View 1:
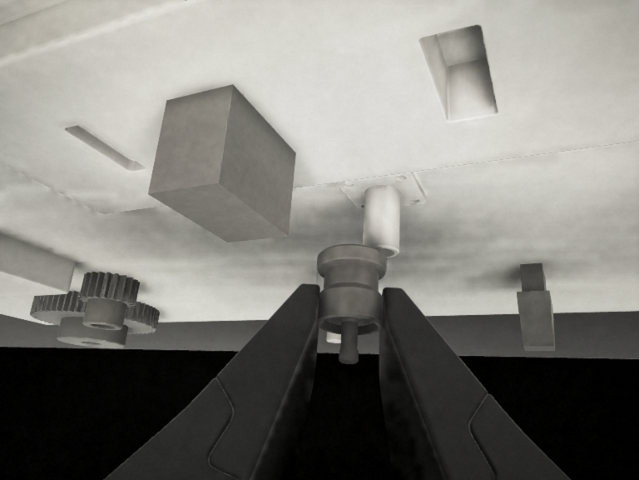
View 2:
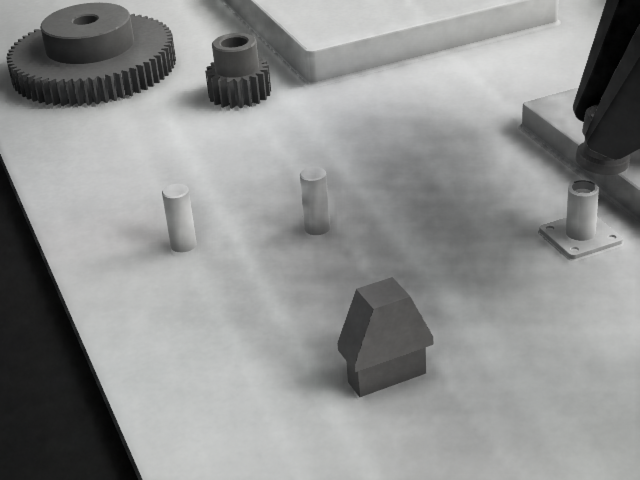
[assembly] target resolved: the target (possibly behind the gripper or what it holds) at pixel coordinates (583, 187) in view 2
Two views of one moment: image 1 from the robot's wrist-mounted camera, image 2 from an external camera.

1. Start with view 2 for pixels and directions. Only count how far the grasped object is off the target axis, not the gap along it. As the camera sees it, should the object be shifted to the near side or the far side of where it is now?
the near side
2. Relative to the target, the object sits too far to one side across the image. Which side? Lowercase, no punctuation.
right
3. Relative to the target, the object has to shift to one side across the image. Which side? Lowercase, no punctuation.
left
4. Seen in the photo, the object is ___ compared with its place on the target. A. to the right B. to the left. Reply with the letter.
A
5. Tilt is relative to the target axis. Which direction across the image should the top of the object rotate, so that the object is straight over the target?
Left
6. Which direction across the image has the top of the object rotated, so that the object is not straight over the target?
Right
